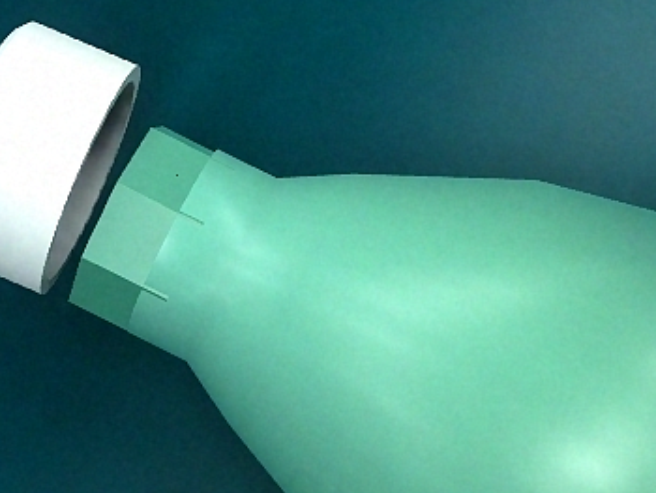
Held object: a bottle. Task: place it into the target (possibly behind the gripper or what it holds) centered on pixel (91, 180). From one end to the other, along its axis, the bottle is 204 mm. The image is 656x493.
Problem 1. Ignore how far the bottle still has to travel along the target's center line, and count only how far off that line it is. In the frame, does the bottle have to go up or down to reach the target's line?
It has to go up in the frame.
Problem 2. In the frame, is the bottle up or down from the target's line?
It's down from the line in the frame.
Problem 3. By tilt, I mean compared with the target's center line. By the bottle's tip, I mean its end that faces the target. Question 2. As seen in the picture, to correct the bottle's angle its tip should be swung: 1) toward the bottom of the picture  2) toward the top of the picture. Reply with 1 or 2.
1
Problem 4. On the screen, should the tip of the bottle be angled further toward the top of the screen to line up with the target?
No
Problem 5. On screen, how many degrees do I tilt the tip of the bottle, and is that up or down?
3°, down
